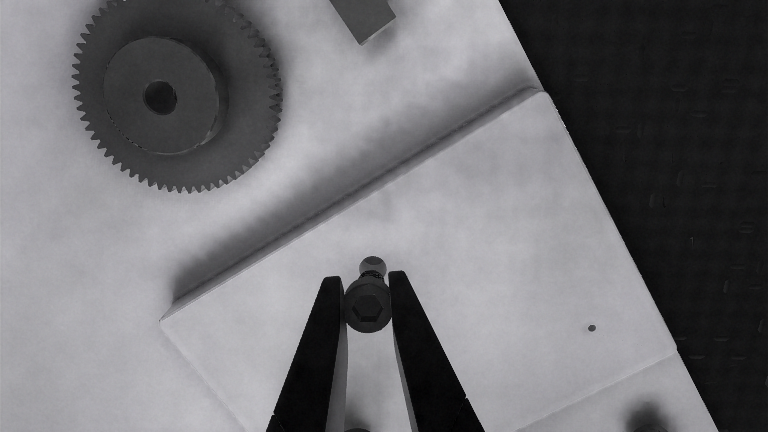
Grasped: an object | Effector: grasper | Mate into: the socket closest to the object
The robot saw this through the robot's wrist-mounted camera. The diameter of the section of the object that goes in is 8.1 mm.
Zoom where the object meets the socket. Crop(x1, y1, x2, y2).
crop(290, 220, 440, 370)
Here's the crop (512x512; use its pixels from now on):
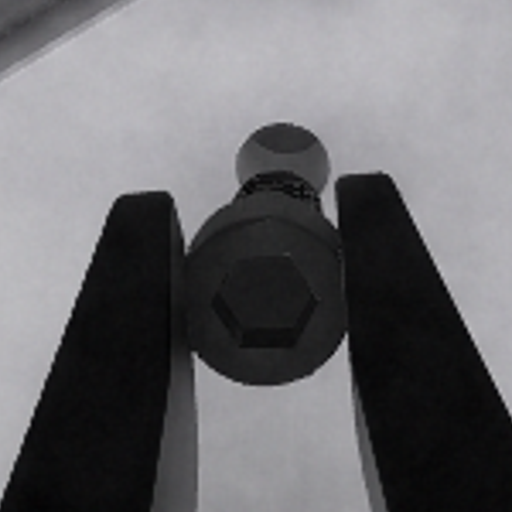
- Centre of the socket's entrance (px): (282, 167)
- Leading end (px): (277, 214)
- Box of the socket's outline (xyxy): [236, 124, 328, 209]
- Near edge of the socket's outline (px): (285, 124)
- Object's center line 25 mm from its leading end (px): (265, 290)
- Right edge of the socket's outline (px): (328, 170)
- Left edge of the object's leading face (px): (230, 211)
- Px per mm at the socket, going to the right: 10.2
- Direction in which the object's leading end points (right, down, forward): [0.01, -0.09, 1.00]
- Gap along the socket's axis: 16 mm
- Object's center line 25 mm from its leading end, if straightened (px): (267, 356)
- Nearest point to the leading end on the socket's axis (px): (277, 237)

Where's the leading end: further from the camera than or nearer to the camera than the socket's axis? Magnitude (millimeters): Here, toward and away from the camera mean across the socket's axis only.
Nearer, 2 mm

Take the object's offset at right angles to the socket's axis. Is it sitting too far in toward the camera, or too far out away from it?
Too far in toward the camera

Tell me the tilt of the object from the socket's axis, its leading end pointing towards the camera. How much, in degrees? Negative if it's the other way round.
-11.9

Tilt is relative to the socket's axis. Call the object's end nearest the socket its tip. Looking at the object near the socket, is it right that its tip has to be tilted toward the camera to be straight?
Yes

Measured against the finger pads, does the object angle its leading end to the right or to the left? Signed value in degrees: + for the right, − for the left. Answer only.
1.1
